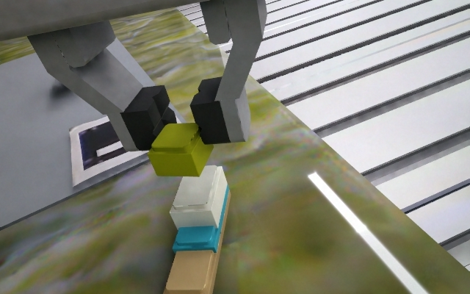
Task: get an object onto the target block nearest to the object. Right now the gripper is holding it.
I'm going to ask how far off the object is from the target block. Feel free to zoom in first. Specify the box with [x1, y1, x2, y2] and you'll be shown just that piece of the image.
[130, 120, 250, 240]
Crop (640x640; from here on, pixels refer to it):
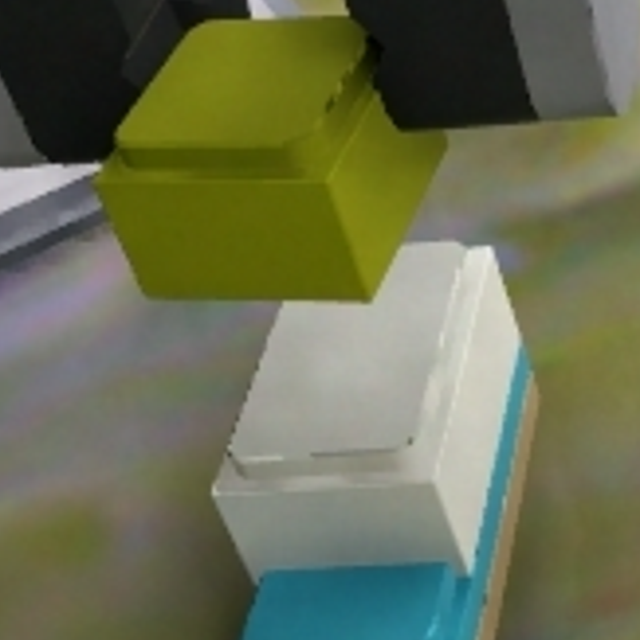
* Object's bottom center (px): (302, 220)
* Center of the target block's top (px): (351, 342)
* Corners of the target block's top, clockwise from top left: (297, 251), (470, 235), (414, 449), (217, 462)
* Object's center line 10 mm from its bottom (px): (254, 96)
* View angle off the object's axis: 55°
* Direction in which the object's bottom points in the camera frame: [0.21, 0.79, 0.57]
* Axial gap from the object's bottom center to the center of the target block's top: 13.0 mm
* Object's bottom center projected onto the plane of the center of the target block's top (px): (358, 364)
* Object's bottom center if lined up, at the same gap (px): (295, 200)
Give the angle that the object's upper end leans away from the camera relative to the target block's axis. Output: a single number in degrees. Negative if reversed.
-1
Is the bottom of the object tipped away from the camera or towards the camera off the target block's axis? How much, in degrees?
Away, 1°
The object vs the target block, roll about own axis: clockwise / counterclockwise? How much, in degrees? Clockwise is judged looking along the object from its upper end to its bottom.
Clockwise, 8°
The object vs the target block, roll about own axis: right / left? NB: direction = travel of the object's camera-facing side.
Left
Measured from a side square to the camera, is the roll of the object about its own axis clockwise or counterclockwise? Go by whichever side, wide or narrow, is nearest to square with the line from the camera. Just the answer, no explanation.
Clockwise
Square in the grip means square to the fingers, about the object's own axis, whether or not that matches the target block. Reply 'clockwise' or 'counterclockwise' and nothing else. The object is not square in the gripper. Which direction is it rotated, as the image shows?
clockwise
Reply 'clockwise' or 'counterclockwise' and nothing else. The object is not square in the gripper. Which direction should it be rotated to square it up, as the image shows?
counterclockwise
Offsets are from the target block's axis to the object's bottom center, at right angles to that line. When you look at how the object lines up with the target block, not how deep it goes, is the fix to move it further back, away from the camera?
Yes
